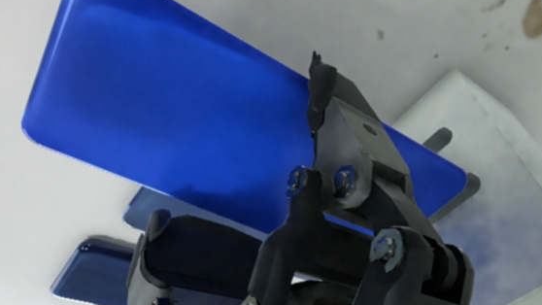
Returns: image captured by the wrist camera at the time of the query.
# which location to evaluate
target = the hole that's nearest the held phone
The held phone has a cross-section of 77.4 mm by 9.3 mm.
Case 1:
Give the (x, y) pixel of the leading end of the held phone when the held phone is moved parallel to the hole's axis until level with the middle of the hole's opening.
(418, 229)

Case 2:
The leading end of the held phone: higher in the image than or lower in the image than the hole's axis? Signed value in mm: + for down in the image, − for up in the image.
0

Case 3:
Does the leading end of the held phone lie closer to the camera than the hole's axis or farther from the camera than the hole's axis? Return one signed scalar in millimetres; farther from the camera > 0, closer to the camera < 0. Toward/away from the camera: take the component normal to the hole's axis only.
-4

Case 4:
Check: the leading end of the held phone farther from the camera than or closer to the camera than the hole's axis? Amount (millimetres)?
Closer, 4 mm

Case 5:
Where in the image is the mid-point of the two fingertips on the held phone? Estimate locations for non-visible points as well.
(264, 148)

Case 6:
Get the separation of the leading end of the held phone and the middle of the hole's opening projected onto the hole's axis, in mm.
4 mm

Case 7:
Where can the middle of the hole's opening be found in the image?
(413, 226)

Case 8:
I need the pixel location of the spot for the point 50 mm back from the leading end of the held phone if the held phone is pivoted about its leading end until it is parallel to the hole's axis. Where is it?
(334, 191)

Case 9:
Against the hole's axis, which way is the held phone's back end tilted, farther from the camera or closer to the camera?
Farther

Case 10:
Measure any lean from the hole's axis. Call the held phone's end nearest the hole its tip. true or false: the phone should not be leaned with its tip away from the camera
false

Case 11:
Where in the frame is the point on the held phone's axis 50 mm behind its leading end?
(329, 187)

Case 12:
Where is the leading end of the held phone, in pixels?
(413, 227)

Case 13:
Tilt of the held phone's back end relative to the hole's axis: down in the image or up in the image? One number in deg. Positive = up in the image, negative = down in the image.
1.1

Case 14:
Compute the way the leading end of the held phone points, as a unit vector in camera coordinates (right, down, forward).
[0.82, 0.42, 0.39]

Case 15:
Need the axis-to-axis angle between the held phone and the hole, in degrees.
5.6 degrees
